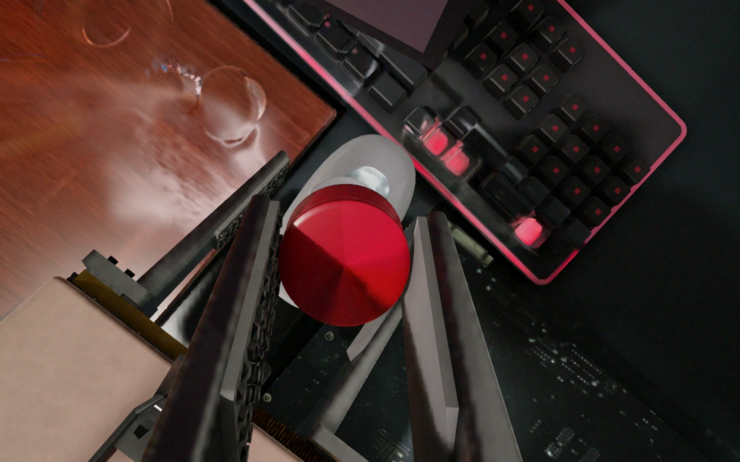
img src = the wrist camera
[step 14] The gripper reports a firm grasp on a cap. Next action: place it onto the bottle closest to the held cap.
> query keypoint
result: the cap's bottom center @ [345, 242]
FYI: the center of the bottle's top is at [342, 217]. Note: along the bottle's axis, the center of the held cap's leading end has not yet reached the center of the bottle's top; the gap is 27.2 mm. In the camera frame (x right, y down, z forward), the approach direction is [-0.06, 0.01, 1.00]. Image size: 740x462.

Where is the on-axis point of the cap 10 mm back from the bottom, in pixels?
[345, 255]
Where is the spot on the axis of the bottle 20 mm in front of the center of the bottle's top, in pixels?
[343, 214]
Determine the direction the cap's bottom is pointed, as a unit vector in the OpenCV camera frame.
[-0.05, -0.27, 0.96]
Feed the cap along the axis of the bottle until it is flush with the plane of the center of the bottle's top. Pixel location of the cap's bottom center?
[343, 241]
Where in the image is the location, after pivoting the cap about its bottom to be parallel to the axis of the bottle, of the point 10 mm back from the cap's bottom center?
[345, 243]
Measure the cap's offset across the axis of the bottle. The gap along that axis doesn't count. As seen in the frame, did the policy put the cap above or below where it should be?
Below
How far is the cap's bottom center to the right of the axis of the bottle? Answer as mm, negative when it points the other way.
0.4
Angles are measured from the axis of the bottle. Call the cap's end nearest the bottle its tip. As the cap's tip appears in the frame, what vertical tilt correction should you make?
Tip tilted down
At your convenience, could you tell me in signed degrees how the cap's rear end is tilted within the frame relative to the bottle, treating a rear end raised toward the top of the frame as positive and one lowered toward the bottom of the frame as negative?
-16°
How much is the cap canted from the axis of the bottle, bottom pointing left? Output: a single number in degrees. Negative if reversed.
-1
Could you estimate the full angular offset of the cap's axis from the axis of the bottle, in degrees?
16
